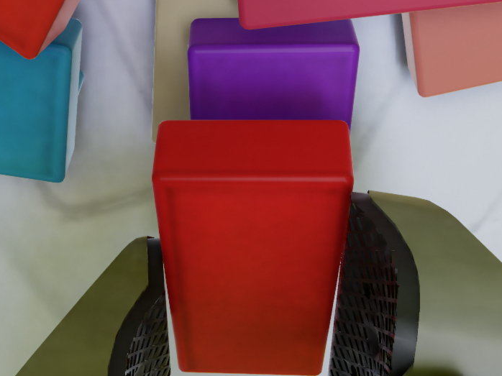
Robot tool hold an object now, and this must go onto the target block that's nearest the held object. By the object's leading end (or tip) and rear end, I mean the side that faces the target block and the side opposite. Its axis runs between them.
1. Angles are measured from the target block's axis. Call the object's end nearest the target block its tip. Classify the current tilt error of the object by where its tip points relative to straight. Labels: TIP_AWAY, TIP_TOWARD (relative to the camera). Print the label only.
TIP_TOWARD

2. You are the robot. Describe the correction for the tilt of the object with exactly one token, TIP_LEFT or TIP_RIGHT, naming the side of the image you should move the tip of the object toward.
TIP_LEFT

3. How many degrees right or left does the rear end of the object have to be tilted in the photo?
1.7° right.

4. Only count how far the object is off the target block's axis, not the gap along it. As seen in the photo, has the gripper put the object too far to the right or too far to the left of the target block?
It has put it too far to the left.

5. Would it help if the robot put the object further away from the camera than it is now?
No

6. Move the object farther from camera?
No

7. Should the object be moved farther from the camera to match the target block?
No
